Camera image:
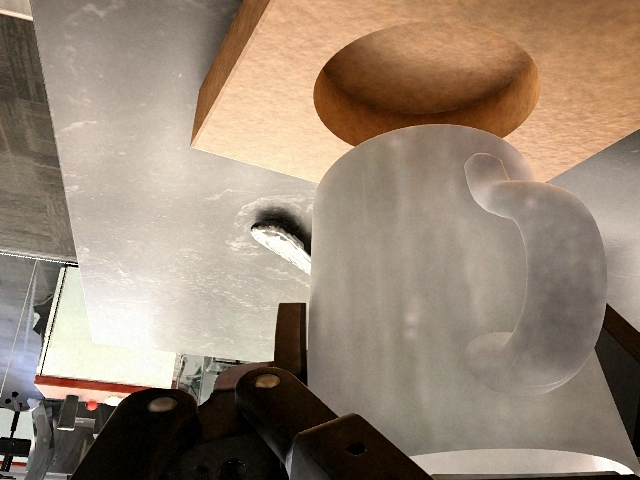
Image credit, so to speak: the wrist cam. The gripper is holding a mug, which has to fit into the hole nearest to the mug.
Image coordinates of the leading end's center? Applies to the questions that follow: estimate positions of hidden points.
(421, 199)
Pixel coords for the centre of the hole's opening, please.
(423, 101)
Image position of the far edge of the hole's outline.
(424, 159)
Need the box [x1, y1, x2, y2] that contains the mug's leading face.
[315, 121, 531, 259]
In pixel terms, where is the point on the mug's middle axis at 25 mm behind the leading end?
(431, 270)
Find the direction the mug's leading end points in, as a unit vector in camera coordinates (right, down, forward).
[-0.02, -0.81, 0.59]
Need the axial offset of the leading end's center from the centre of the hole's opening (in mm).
35.6
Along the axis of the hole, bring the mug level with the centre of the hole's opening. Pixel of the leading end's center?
(420, 100)
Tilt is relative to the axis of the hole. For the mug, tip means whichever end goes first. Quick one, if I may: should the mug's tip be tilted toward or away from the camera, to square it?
Toward
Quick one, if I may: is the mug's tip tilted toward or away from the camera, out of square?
Away
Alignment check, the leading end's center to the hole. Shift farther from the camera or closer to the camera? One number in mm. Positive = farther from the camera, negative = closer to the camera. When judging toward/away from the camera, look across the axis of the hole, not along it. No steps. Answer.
+0.5
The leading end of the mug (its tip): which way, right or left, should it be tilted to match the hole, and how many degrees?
Right, 5.9°
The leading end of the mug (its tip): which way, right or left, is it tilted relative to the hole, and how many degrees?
Left, 5.9°
